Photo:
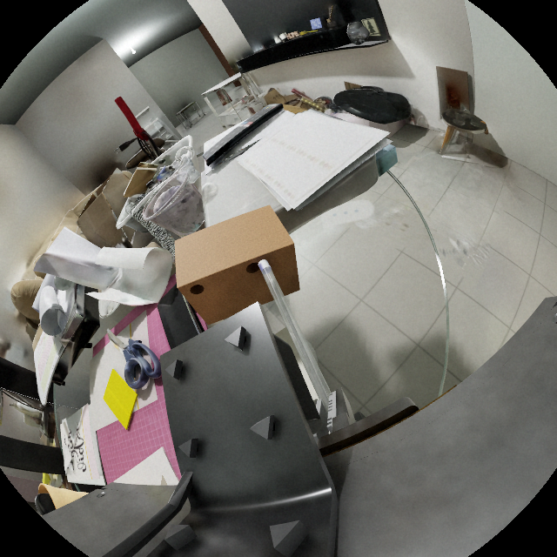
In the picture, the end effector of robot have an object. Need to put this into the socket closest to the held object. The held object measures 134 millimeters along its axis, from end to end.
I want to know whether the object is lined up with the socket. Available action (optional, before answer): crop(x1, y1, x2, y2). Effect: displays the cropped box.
crop(210, 190, 310, 290)
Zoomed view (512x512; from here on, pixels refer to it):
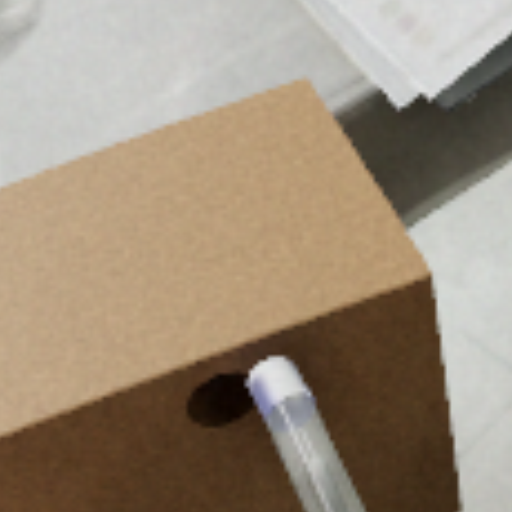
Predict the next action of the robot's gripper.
Shift the object 8 mm left and 5 mm farther from the camera. Then push it straight in.
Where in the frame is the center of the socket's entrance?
[222, 399]
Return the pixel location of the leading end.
[270, 375]
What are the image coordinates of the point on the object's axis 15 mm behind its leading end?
[301, 443]
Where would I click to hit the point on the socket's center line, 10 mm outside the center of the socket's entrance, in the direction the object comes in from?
[240, 444]
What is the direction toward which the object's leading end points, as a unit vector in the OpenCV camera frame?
[-0.35, -0.71, 0.61]
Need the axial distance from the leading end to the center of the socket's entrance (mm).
4
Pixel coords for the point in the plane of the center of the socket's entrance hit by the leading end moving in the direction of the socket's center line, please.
[263, 359]
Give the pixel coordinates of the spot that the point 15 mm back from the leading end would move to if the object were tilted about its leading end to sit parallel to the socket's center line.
[300, 444]
